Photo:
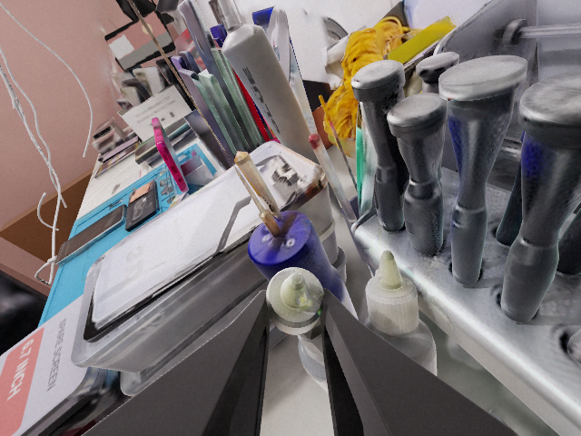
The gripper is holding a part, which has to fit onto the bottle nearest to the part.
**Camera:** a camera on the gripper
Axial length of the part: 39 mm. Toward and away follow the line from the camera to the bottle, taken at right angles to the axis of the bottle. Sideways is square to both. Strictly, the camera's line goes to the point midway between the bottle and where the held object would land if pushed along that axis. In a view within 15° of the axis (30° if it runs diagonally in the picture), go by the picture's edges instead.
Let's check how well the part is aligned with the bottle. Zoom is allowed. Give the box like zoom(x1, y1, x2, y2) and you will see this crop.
zoom(190, 230, 350, 390)
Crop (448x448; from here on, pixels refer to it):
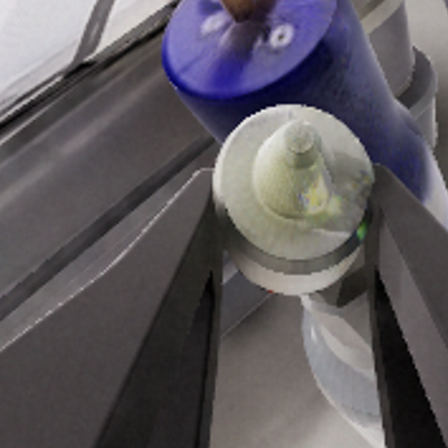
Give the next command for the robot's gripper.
Swing the part's upper end 10° left and 25° farther from the camera, pivoting on its bottom. Move the part 1.4 mm right and 1.6 mm closer to the camera. Then slide it straight on.
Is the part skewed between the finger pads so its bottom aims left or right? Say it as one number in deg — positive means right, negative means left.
-1
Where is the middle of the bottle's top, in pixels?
x=338, y=262
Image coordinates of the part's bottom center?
x=290, y=219
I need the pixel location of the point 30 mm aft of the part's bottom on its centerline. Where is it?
x=291, y=158
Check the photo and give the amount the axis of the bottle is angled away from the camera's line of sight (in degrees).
31°
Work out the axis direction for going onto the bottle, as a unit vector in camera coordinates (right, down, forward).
[0.40, 0.66, 0.63]
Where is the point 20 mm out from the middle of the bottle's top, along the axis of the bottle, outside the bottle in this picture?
x=292, y=208
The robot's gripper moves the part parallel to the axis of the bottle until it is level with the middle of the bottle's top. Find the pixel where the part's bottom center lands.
x=326, y=261
